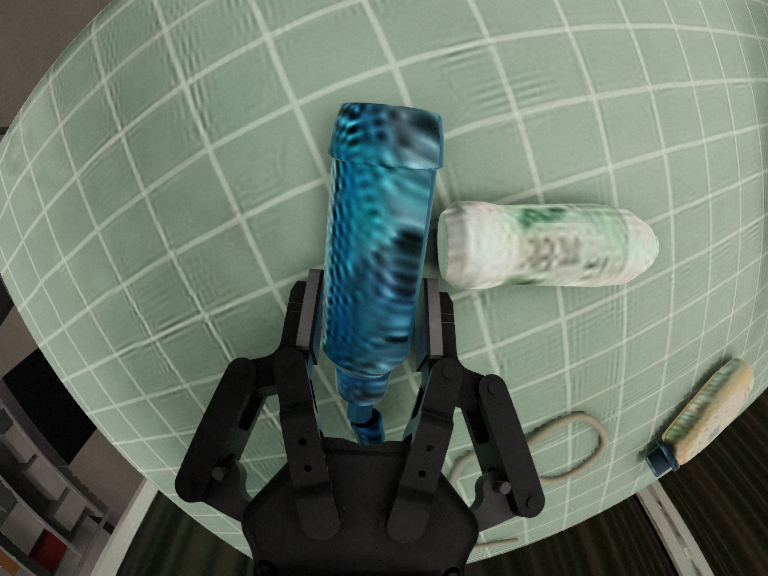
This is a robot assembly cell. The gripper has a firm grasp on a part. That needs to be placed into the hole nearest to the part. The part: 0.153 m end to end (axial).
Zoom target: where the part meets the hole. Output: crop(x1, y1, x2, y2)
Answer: crop(310, 340, 420, 450)
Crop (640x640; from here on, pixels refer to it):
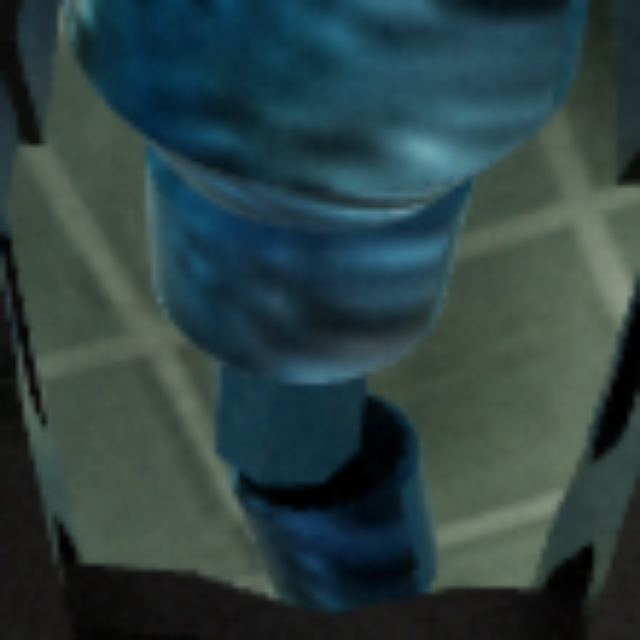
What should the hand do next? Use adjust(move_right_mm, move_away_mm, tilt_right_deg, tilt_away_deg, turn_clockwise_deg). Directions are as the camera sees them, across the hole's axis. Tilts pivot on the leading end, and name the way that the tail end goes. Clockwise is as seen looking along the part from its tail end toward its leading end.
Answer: adjust(2.9, -0.5, -14, 9, 0)
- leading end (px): (284, 431)
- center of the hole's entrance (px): (320, 448)
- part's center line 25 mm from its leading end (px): (302, 249)
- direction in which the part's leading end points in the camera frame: [-0.11, 0.88, 0.47]
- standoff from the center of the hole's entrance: 0.31 cm
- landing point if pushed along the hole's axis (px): (291, 453)
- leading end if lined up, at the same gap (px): (314, 426)
